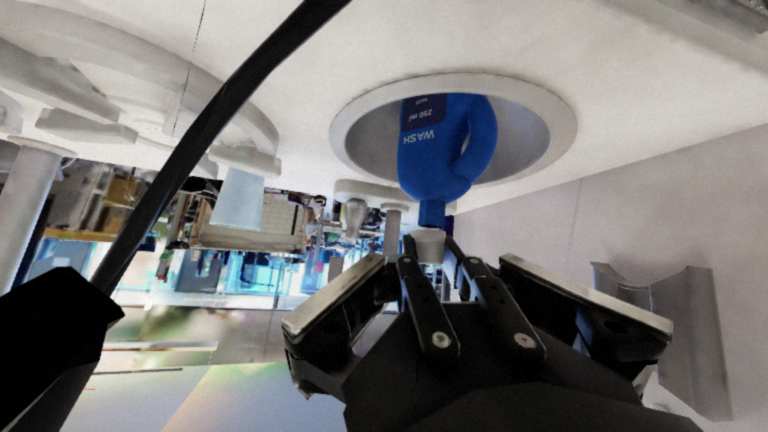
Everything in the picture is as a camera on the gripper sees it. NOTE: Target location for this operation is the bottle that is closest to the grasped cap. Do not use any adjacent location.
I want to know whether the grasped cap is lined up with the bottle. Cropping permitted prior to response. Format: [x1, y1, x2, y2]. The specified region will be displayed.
[380, 190, 480, 290]
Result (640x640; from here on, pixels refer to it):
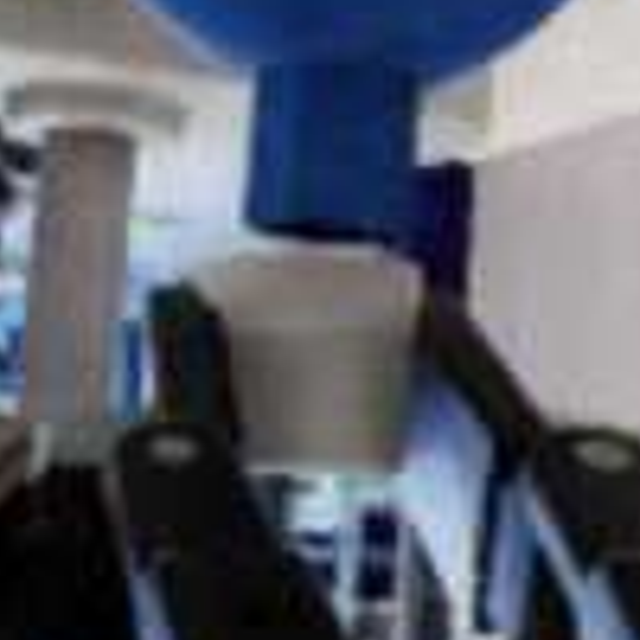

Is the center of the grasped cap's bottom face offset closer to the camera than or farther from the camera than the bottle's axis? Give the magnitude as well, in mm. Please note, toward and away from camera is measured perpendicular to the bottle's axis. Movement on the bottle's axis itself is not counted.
Unclear from this view: somewhere between 11.0 mm closer and 9.0 mm farther. I'd look again from closer, or from another side.

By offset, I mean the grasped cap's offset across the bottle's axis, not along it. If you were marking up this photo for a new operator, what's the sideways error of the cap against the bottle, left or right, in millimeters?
Left, 2.1 mm

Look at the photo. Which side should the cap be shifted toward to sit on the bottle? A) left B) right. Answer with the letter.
B

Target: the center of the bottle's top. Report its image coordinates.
[325, 233]

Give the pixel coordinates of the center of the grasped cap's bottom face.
[305, 267]

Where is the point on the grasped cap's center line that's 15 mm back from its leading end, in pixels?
[306, 400]

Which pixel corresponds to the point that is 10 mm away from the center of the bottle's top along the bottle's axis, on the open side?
[320, 319]

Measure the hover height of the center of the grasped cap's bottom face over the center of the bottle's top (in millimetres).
4.4

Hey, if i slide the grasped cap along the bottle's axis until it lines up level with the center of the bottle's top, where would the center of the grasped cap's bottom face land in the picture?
[307, 229]

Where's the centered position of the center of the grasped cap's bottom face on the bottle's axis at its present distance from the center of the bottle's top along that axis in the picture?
[323, 271]

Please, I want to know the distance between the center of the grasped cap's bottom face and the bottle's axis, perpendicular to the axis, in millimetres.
2.8
